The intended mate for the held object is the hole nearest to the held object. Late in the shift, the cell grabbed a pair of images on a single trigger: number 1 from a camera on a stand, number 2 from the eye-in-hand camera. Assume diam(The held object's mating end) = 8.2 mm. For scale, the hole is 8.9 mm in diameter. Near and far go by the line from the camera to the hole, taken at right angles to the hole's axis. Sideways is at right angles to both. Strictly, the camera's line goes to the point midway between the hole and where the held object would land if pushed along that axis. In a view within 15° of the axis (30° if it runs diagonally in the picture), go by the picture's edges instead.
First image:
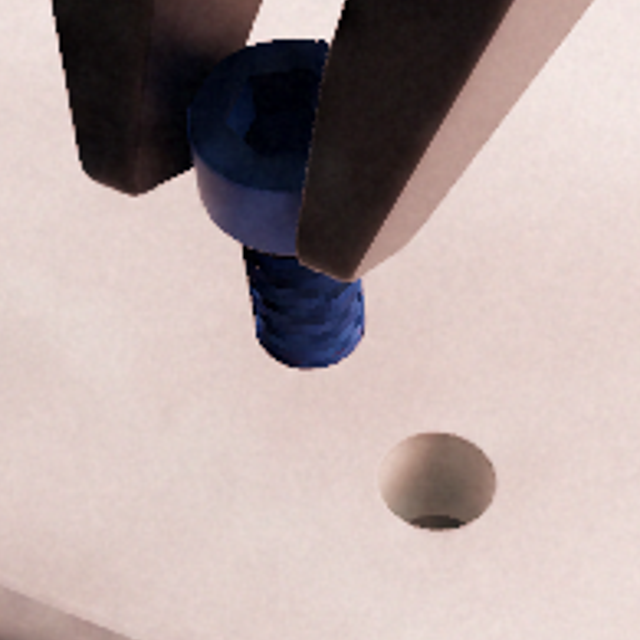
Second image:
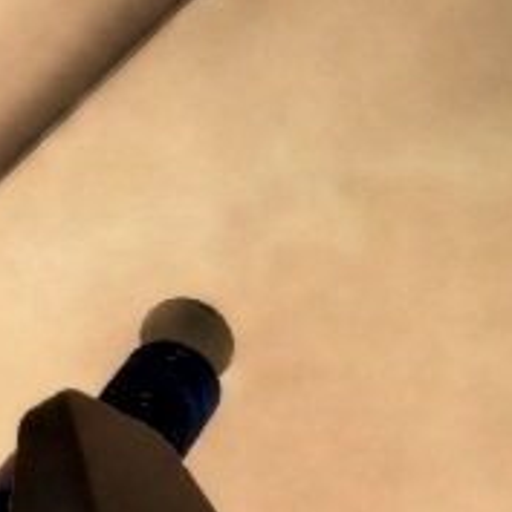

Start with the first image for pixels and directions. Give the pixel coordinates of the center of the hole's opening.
[436, 480]
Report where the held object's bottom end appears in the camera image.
[310, 327]
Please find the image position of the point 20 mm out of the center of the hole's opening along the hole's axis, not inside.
[434, 346]
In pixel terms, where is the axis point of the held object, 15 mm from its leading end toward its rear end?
[299, 219]
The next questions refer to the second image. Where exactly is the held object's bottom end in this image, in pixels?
[172, 383]
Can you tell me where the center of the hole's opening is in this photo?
[186, 341]
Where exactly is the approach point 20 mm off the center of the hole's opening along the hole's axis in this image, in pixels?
[120, 450]
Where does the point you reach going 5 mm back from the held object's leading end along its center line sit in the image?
[151, 412]
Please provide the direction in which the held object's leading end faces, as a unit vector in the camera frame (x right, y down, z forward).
[0.38, -0.48, 0.79]
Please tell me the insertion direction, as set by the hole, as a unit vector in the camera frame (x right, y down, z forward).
[0.34, -0.51, 0.79]
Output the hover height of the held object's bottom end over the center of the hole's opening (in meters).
0.0207
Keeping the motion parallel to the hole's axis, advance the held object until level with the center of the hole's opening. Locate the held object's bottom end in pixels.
[237, 274]
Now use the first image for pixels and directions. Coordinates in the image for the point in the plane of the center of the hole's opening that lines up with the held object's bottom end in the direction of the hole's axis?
[322, 464]
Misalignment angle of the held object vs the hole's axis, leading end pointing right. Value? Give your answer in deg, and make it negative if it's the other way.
0
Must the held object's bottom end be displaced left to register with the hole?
No
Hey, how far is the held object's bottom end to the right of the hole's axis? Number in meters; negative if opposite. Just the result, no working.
-0.0088
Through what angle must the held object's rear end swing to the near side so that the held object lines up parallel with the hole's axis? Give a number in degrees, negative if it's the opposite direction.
-3
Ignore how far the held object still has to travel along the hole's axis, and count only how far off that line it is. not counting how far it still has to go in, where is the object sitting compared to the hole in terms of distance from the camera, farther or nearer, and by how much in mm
farther, 1.7 mm
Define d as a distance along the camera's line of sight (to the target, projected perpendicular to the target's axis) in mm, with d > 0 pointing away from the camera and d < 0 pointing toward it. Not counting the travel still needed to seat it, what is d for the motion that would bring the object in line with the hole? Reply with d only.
-1.7
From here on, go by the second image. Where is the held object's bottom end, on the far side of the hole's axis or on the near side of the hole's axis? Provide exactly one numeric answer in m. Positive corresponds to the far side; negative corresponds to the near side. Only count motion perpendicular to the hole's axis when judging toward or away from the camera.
-0.0090
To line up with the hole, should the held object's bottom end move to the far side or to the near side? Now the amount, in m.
0.0090 m to the far side
